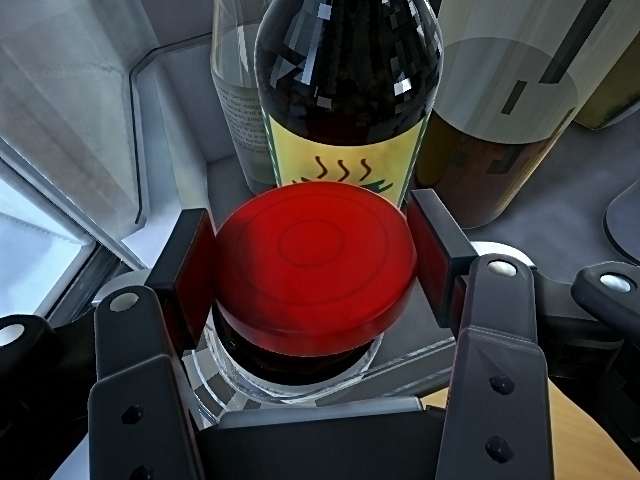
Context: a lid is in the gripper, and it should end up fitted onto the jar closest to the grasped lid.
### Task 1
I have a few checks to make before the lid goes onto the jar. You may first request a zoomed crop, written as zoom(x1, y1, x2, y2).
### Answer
zoom(130, 90, 520, 480)
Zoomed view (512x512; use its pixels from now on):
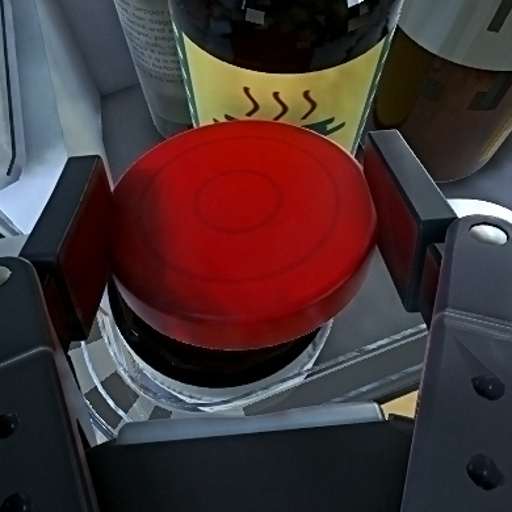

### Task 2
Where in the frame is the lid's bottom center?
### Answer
[241, 230]

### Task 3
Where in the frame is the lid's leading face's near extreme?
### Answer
[257, 349]

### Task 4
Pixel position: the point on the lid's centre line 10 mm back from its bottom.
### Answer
[238, 202]

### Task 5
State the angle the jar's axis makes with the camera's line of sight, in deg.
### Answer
20.2

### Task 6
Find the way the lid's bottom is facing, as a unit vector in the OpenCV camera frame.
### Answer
[0.08, 0.70, 0.71]

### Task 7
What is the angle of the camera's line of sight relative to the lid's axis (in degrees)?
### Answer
41.4

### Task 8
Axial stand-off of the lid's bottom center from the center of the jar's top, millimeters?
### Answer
13.5 mm

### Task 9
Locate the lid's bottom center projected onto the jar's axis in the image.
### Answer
[215, 239]

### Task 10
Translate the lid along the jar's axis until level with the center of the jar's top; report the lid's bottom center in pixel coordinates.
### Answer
[242, 250]

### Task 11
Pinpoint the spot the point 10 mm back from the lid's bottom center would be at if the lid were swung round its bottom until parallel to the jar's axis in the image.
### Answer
[240, 213]

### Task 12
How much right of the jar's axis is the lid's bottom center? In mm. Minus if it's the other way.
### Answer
6.7

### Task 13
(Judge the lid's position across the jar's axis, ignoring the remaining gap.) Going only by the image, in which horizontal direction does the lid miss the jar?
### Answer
Rightward

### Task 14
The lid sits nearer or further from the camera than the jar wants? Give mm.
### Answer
Further, 1.4 mm.

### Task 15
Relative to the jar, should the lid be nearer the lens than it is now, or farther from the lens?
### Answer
Nearer

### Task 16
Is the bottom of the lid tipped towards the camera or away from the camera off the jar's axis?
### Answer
towards

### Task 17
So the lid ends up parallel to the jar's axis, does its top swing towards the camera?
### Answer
yes

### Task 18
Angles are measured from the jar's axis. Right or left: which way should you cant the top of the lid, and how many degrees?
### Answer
Right, 1.6 degrees

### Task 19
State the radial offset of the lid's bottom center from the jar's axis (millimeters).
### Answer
6.9
